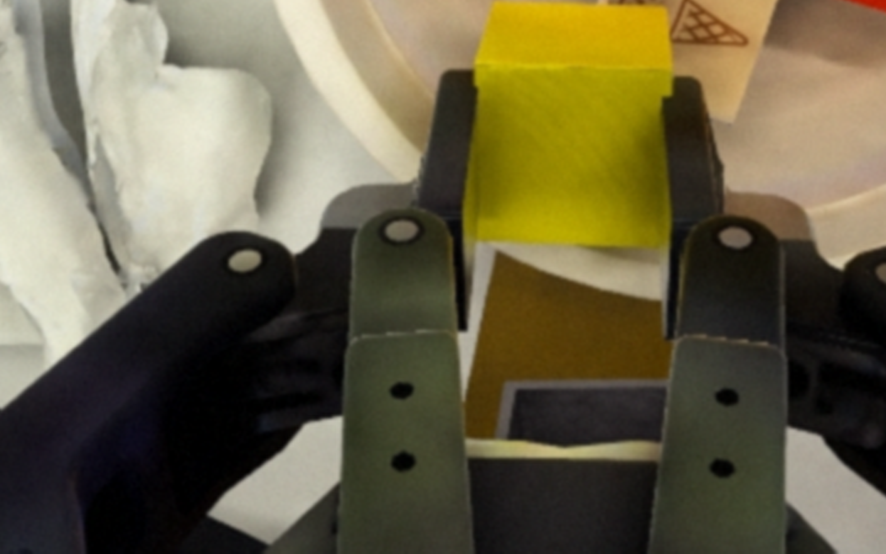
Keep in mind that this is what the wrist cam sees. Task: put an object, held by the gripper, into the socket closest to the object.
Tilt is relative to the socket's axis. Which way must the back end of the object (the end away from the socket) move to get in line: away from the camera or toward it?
Toward it

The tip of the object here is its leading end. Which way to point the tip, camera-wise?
Away from the camera.

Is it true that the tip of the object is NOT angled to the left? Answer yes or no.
no

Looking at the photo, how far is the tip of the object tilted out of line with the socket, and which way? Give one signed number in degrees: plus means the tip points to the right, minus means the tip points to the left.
-5°

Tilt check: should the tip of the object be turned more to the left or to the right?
right

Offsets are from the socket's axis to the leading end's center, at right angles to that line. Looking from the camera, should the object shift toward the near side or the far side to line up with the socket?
Near side

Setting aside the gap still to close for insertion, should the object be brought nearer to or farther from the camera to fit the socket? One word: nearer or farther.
nearer
